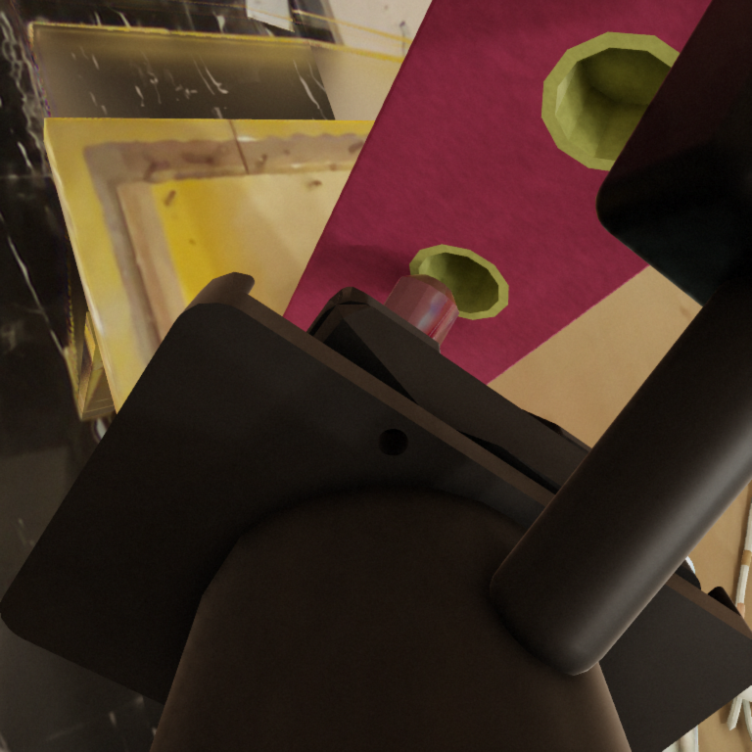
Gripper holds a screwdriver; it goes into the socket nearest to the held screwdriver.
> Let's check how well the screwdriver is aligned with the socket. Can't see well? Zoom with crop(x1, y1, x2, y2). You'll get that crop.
crop(360, 160, 550, 350)
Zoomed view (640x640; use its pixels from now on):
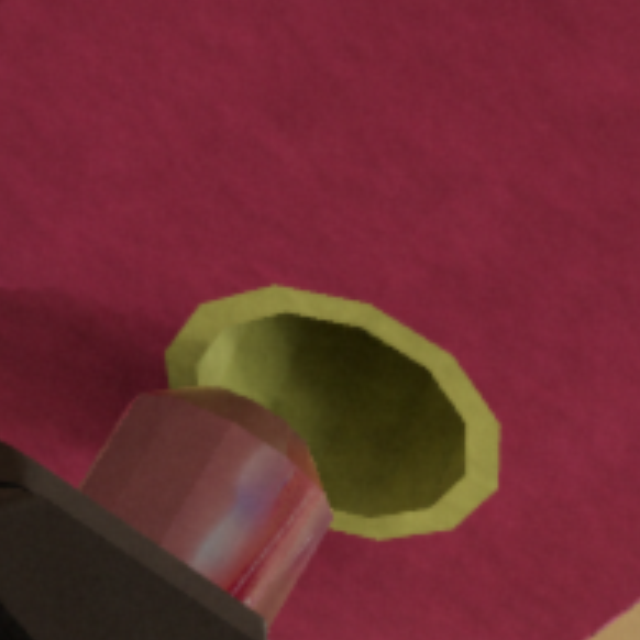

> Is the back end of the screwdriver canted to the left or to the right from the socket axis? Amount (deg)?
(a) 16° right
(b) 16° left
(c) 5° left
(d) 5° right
c

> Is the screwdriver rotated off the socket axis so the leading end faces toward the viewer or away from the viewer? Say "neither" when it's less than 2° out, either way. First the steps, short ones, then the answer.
If it were straight, the screwdriver would be seen about 52° from end-on
It's seen about 72° from end-on
Its back end leans 72 - 52 = 20° away from the viewer, so its leading end points toward the viewer
=> toward

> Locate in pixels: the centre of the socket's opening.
(329, 419)

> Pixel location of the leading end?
(252, 424)

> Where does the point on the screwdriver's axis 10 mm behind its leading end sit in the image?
(196, 518)

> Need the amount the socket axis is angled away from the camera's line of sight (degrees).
52°

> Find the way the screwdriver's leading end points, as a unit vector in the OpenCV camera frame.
[0.51, -0.85, 0.15]

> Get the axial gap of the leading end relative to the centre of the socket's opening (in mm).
4.5 mm

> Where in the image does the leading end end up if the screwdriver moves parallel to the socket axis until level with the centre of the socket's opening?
(270, 388)

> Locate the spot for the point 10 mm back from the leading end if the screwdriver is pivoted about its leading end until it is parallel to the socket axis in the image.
(211, 507)

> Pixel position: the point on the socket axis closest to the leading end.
(312, 455)
